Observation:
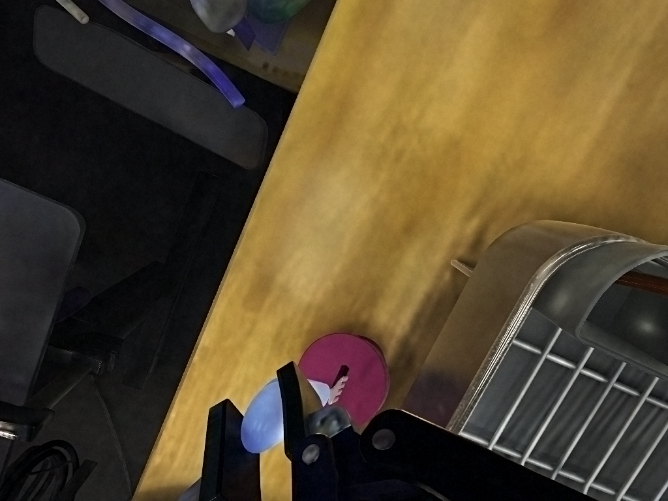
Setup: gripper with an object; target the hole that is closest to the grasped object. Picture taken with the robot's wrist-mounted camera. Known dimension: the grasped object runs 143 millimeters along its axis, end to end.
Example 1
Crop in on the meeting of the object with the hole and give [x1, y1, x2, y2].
[300, 350, 400, 450]
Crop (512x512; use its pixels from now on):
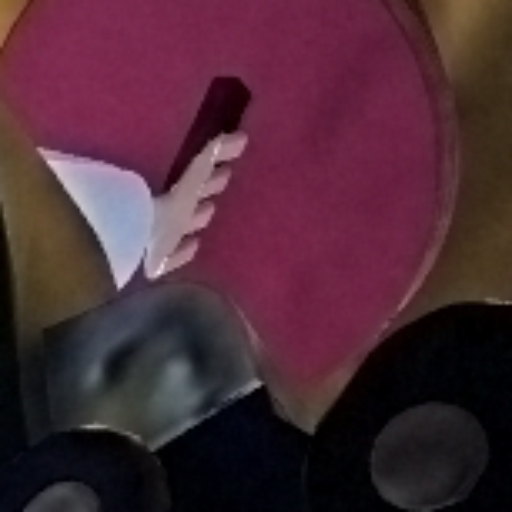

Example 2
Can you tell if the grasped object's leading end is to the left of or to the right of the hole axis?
Right

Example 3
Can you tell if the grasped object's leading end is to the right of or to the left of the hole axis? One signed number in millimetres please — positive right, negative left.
7

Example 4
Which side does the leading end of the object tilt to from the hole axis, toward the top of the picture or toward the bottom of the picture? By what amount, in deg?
Up, 1.0°

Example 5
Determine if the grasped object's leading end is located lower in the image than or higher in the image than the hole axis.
Lower

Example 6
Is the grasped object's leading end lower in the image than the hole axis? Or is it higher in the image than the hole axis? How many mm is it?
Lower, 4 mm

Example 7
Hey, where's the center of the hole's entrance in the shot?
[202, 151]

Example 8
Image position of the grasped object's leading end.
[215, 195]

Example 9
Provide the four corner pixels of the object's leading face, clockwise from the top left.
[239, 129], [249, 135], [191, 261], [180, 255]

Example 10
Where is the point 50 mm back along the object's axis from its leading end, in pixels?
[122, 229]

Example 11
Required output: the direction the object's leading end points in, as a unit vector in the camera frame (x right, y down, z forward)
[0.22, 0.27, 0.94]

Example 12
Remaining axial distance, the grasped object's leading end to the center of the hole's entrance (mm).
Can't tell exactly from nearly end-on: probably 7 to 38 mm. A side view would settle it.

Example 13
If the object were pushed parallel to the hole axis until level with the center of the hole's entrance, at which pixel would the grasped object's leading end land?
[252, 184]

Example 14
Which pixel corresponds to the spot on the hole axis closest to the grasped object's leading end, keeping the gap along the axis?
[160, 158]
